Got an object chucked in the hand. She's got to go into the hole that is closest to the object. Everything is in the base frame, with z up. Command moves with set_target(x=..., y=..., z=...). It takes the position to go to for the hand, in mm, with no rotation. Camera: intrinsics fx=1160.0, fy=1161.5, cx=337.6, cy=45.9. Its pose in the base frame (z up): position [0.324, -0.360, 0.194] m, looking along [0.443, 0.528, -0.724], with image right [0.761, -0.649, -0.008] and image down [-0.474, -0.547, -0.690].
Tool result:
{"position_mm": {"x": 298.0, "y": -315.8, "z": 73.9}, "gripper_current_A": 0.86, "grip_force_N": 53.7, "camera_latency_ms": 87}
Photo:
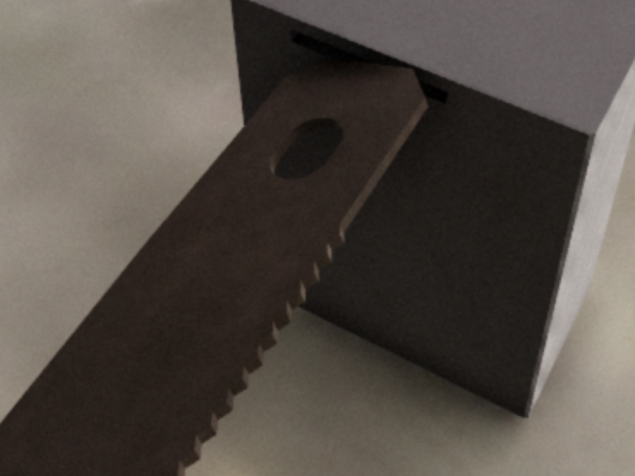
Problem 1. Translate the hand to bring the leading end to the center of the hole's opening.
set_target(x=298.0, y=-314.8, z=73.5)

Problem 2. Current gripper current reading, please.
0.86 A
